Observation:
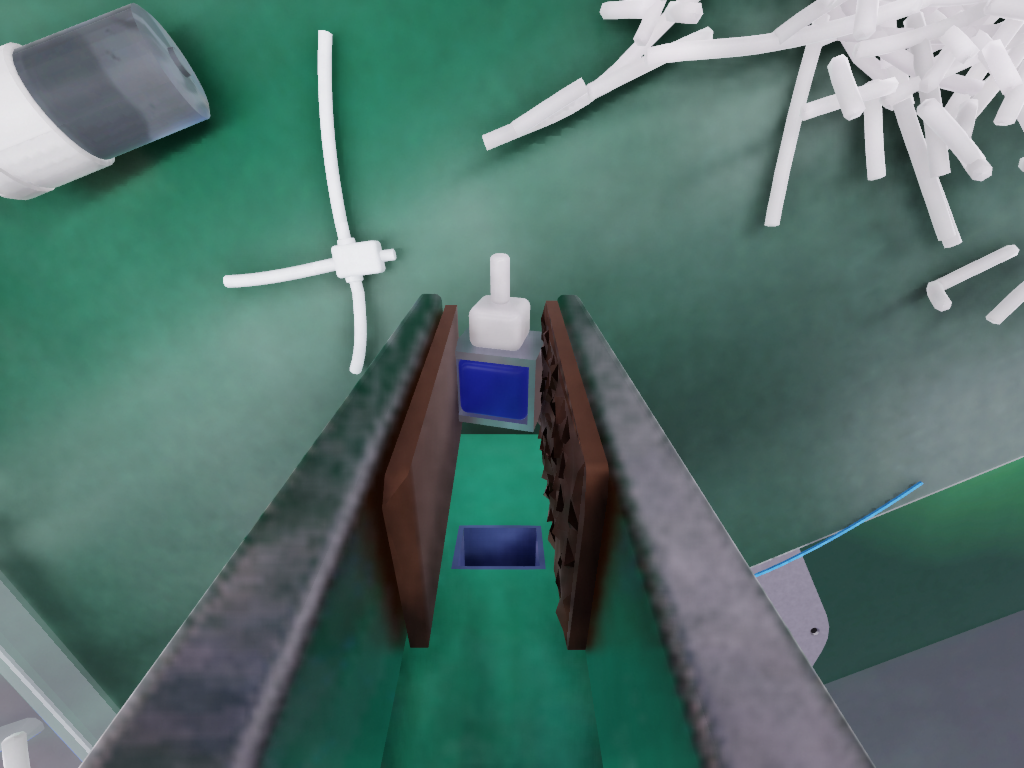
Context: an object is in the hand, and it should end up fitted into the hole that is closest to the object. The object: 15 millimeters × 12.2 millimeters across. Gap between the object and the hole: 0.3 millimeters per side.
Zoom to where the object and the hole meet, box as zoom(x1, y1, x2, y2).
zoom(170, 90, 720, 640)
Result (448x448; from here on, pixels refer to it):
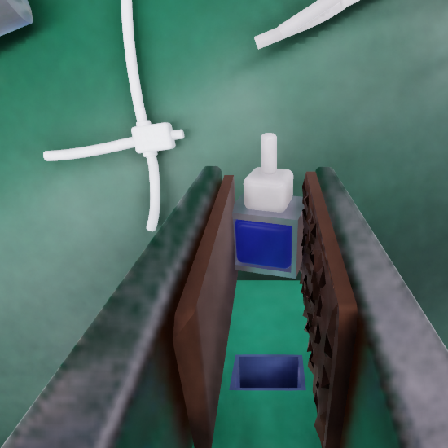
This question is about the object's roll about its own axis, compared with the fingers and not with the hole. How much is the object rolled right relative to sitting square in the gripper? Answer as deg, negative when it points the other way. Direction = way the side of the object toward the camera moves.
-15
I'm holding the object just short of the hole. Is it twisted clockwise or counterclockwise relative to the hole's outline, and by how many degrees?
Clockwise, 14 degrees.
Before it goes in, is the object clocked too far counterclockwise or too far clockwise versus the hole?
clockwise
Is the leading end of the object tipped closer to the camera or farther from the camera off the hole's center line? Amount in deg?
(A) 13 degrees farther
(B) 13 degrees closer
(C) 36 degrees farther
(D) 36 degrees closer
A
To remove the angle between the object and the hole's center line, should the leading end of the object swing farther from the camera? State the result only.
No
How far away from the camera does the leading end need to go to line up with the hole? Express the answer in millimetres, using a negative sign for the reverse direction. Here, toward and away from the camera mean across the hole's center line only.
-1.8
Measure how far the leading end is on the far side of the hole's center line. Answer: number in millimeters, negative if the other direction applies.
1.8
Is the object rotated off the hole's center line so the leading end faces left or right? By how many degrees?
0 degrees
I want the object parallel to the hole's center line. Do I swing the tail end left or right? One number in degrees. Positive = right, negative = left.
0
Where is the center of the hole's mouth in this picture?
x=268, y=371
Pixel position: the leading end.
x=269, y=259
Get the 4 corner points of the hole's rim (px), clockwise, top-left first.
x=239, y=356, x=298, y=356, x=301, y=388, x=234, y=387
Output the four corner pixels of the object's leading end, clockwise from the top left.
x=246, y=243, x=305, y=251, x=295, y=278, x=230, y=269
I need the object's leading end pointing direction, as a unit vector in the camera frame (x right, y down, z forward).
[-0.01, 0.88, 0.48]
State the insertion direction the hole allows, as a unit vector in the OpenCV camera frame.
[-0.01, 0.96, 0.28]
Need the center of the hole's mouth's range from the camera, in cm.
10.1 cm
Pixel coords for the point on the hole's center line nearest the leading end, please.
x=268, y=262
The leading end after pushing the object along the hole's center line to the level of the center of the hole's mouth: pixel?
x=269, y=366
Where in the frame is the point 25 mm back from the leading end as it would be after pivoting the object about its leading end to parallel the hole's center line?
x=269, y=149
